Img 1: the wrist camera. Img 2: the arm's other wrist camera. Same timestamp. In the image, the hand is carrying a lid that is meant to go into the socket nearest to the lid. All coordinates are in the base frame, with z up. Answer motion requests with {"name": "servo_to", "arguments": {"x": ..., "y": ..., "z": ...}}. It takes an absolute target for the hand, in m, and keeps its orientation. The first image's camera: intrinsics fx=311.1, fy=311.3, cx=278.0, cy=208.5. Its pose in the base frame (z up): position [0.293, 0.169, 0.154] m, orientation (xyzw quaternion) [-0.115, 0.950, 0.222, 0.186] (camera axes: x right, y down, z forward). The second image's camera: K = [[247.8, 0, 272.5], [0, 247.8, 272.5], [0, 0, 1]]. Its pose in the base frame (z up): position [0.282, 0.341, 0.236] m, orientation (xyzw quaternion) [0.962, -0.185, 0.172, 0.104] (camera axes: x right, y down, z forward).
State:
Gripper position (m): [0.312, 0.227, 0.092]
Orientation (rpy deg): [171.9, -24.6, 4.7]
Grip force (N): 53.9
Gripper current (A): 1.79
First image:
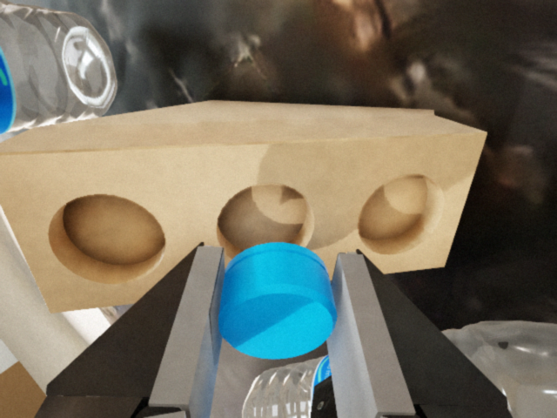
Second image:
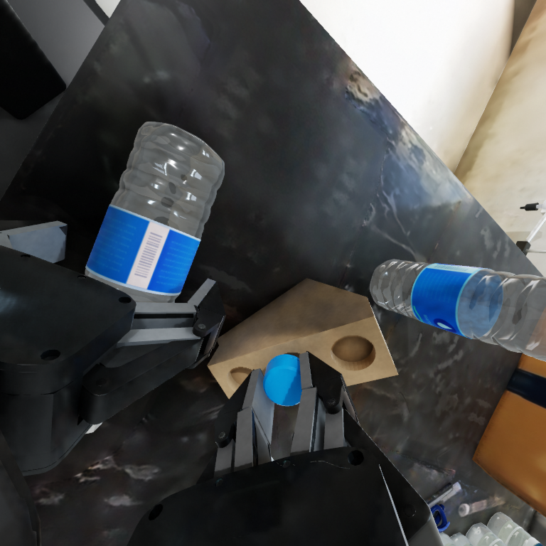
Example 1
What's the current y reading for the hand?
0.227
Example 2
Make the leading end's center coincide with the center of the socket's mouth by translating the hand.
{"name": "servo_to", "arguments": {"x": 0.321, "y": 0.219, "z": 0.081}}
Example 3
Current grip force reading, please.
53.9 N
